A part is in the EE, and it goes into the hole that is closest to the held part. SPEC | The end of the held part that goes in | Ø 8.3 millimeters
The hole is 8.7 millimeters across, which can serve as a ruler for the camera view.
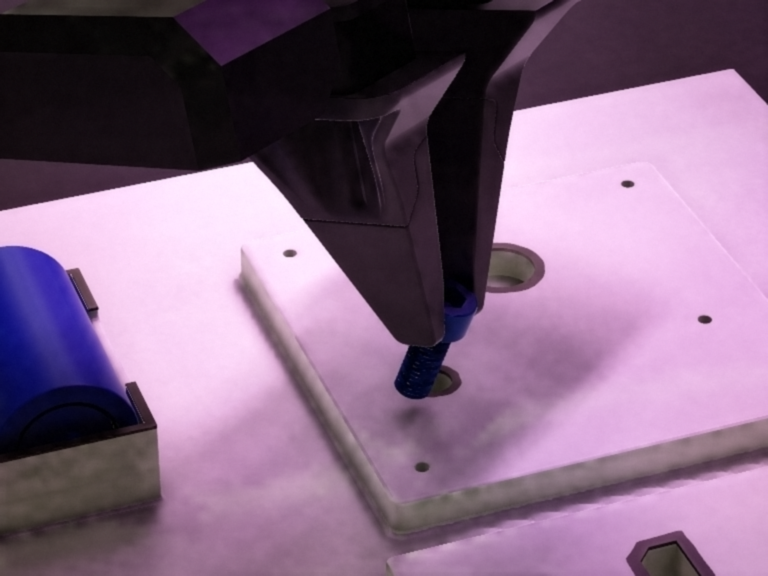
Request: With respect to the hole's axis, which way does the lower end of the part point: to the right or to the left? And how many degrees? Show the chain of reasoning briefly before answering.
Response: Lower end at [411, 387]
20 mm back along its center line: [438, 323]
If it were straight, that would be at [412, 314]
The difference has a component of 26.7 px to the right
At about 4.54 px/mm, that's 26.7 / 4.54 = 5.9 mm
Its back end leans asin(5.9 / 20) = 17° that way, so its lower end points to the left
=> Left, 17°
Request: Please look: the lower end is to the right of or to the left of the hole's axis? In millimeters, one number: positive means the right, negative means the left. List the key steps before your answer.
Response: Lower end at [411, 387], hole at [432, 380]
Gap along the axis ≈ 4.6 mm
Pushed straight in, it lands at [411, 404]
Its miss has a component of 21.0 px to the left
Scale that way ≈ 4.41 px/mm
Offset = 21.0 / 4.41 = 4.8 mm
=> -4.8
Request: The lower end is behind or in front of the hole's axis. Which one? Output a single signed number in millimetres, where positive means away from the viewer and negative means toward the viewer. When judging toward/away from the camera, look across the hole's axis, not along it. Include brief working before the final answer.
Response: Lower end at [411, 387], hole at [432, 380]
Gap along the axis ≈ 4.6 mm
Pushed straight in, it lands at [411, 404]
Its miss has a component of 23.9 px toward the viewer
Scale that way ≈ 2.62 px/mm
Offset = 23.9 / 2.62 = 9.1 mm
=> -9.1
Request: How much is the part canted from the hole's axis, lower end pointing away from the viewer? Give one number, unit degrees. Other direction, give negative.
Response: 6
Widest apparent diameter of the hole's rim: 38 px
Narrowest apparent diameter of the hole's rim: 23 px
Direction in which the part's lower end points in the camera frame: [-0.29, 0.73, 0.62]
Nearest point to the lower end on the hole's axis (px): [433, 364]
